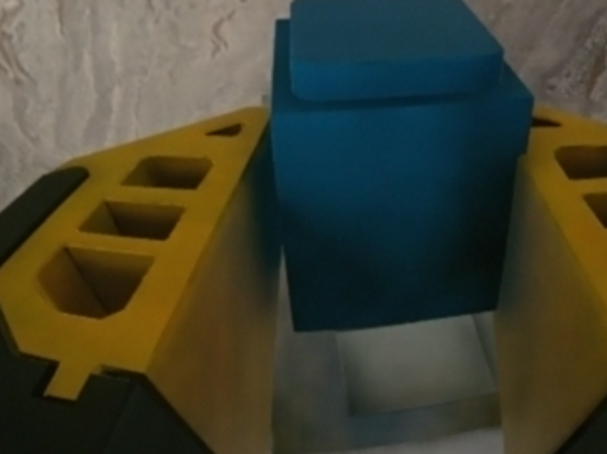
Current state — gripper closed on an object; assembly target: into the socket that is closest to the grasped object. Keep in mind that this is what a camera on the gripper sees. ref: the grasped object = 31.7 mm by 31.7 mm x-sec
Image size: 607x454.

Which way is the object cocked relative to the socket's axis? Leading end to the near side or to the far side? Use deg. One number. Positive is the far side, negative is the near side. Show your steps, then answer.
If it were straight, the object would be seen about 38° from end-on
It's seen about 47° from end-on
Its back end leans 47 - 38 = 9° to the far side, so its leading end points to the near side
Answer: -9
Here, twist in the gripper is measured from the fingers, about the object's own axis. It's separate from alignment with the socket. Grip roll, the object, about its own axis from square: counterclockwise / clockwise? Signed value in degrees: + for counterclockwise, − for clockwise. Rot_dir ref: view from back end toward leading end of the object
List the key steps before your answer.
Across its leading end, its midline runs from [290, 263] to [473, 246]
Square in the fingers, that would run from [290, 254] to [476, 254]
So it's rolled about 8° counterclockwise
Answer: 8
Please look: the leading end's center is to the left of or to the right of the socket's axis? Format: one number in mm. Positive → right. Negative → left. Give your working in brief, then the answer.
Leading end at [383, 256], socket at [423, 328]
Gap along the axis ≈ 22.4 mm
Pushed straight in, it lands at [382, 324]
Its miss has a component of 41.1 px left
Scale that way ≈ 5.11 px/mm
Offset = 41.1 / 5.11 = 8.0 mm
Answer: -8.0
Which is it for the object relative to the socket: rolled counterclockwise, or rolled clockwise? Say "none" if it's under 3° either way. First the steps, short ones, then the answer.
Across its leading end, its midline runs from [290, 263] to [473, 246]
Matched to the socket, that would run from [290, 264] to [473, 245]
So it's rolled about 1° clockwise
Answer: none
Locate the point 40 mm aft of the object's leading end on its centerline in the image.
[387, 41]
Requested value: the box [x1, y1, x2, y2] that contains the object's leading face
[288, 194, 500, 333]
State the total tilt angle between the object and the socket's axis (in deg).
8°
